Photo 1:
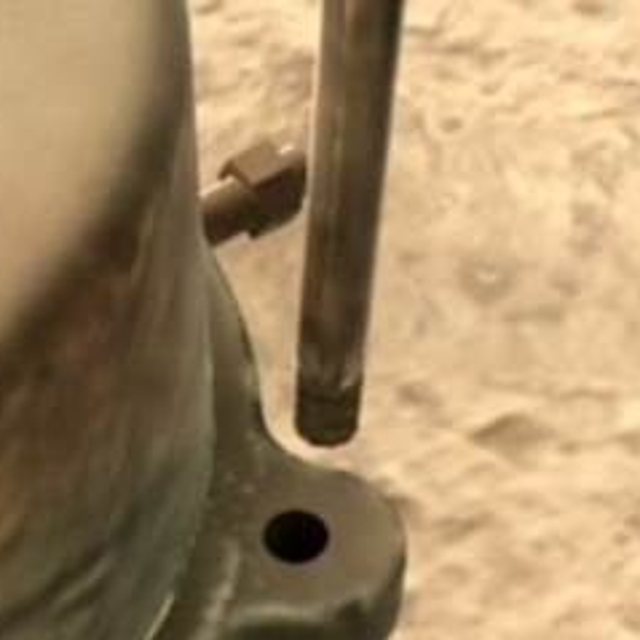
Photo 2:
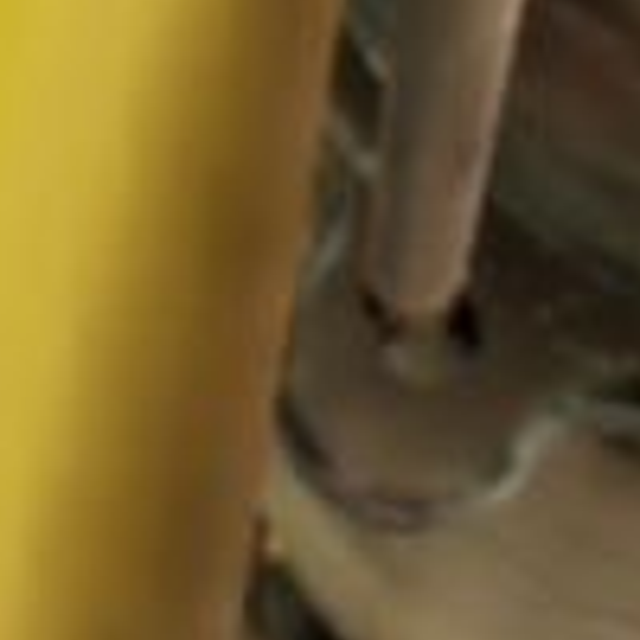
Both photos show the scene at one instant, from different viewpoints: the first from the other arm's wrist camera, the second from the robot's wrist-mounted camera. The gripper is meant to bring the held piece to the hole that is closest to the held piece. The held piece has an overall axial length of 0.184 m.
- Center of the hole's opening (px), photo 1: (295, 537)
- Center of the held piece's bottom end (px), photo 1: (325, 427)
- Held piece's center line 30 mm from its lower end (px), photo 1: (352, 122)
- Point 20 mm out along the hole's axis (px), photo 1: (298, 384)
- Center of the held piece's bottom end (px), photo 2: (409, 295)
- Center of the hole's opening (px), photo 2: (430, 334)
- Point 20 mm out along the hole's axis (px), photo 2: (442, 245)
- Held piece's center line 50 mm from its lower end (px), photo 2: (448, 58)
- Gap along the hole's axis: 16 mm
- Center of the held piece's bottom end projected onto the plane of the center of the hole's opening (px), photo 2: (402, 362)
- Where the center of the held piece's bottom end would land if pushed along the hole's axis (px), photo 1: (321, 543)
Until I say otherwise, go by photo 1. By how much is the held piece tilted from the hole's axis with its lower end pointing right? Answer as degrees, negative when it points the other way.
-2.0
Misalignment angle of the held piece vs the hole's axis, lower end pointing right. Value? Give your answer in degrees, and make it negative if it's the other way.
-2.0
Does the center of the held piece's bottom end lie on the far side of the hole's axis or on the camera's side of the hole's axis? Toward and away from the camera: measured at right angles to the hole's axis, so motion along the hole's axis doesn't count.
Camera's side
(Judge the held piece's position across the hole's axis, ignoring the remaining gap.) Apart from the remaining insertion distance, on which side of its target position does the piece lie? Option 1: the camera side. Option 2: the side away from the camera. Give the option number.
1
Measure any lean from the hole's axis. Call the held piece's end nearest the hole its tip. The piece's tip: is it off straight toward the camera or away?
Toward, by 1.6°.
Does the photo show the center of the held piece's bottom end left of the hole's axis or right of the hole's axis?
Right
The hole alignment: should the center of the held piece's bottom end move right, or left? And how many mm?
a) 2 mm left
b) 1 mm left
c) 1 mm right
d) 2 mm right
a
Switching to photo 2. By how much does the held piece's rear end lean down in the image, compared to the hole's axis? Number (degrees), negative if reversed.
2.5
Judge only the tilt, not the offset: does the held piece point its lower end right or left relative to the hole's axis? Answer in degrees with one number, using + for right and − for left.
-0.5
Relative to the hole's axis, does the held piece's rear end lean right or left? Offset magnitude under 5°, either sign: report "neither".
neither
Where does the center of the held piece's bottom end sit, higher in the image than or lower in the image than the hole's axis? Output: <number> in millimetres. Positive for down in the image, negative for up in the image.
2
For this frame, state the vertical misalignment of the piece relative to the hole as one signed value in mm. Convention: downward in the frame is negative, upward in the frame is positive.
-2 mm
